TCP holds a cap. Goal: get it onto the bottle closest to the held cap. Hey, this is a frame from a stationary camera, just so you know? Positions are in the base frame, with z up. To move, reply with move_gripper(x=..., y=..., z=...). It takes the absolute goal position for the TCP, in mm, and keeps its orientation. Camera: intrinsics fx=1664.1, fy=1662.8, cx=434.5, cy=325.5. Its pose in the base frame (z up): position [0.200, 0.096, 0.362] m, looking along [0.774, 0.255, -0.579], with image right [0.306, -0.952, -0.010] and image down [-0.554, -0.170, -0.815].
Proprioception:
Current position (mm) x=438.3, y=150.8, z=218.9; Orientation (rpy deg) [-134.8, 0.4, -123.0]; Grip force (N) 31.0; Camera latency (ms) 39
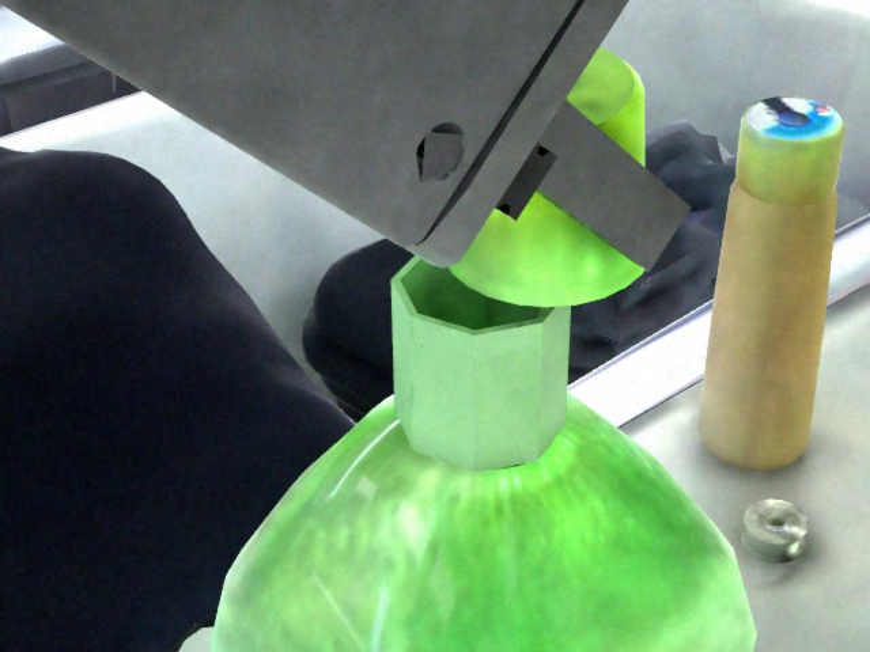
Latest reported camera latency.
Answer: 39 ms
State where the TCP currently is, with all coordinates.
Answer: x=438.3, y=150.8, z=218.9
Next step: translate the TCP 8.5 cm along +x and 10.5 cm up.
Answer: move_gripper(x=523.3, y=150.8, z=323.9)
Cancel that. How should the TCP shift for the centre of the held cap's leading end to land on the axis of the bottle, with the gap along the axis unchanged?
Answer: move_gripper(x=429.9, y=160.2, z=218.9)
